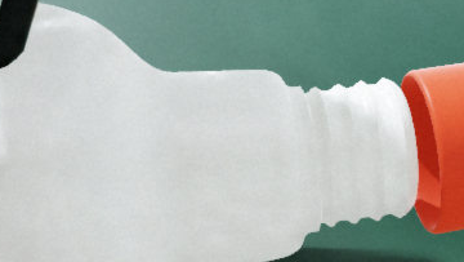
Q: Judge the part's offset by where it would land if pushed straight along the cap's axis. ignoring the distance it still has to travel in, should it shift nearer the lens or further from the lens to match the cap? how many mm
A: further from the lens, 2 mm
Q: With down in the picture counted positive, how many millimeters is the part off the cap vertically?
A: -2 mm
